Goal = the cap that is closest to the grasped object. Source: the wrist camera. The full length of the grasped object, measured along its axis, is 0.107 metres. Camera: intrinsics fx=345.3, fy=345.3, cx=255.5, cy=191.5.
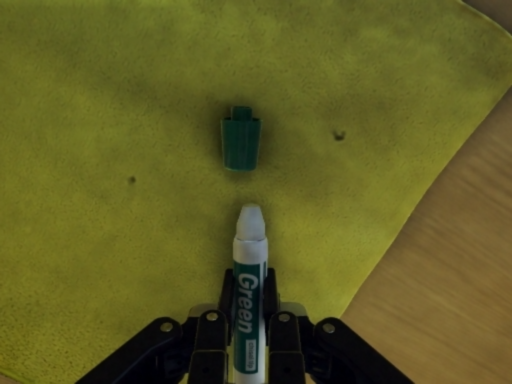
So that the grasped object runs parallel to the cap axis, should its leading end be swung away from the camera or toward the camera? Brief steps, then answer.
Leading end at [251, 205]
50 mm back along its center line: [249, 296]
If it were straight, that would be at [247, 290]
The difference has a component of 6.3 px toward the camera
At about 1.12 px/mm, that's 6.3 / 1.12 = 5.6 mm
Its rear end leans asin(5.6 / 50) = 6° that way, so its leading end points away from the camera
Final answer: Toward
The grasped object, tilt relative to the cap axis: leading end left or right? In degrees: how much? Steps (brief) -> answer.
Leading end at [251, 205]
50 mm back along its center line: [249, 296]
If it were straight, that would be at [247, 290]
The difference has a component of 2.3 px right
At about 1.86 px/mm, that's 2.3 / 1.86 = 1.2 mm
Its rear end leans asin(1.2 / 50) = 1° that way, so its leading end points left
Final answer: 1 degree left
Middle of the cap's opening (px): [240, 167]
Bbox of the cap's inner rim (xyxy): [224, 163, 255, 171]
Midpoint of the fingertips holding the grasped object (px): [250, 282]
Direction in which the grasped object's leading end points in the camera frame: [0.02, -0.98, -0.21]
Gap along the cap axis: 19.6 mm
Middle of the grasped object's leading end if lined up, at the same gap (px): [239, 205]
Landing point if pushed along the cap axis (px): [252, 167]
